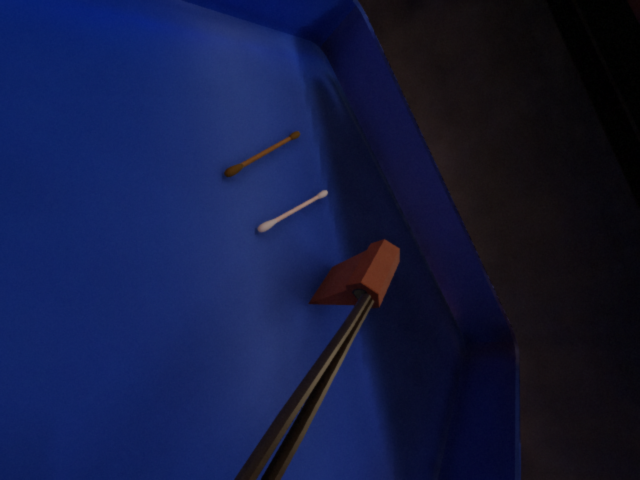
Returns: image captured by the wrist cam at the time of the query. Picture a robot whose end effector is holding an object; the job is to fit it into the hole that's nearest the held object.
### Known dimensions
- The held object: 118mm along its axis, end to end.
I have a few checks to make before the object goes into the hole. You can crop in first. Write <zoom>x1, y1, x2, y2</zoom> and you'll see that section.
<zoom>320, 260, 420, 360</zoom>
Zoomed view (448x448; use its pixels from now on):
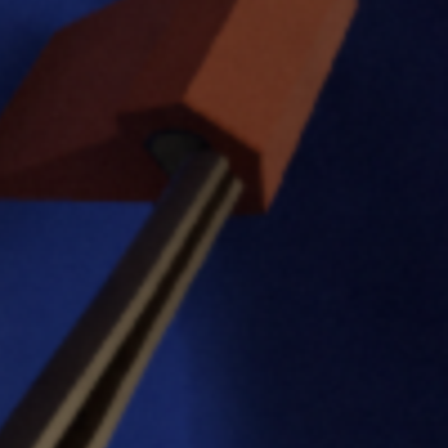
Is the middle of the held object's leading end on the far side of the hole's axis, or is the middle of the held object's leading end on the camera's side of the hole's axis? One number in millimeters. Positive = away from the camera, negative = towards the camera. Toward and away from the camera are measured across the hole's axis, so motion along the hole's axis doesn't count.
-5.5
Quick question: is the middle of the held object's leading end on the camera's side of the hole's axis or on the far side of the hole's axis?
camera's side
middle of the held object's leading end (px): (214, 171)
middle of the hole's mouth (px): (189, 163)
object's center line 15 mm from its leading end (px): (147, 284)
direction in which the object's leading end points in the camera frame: [0.54, -0.55, 0.64]
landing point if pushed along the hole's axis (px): (226, 147)
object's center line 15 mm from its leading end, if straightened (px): (156, 289)
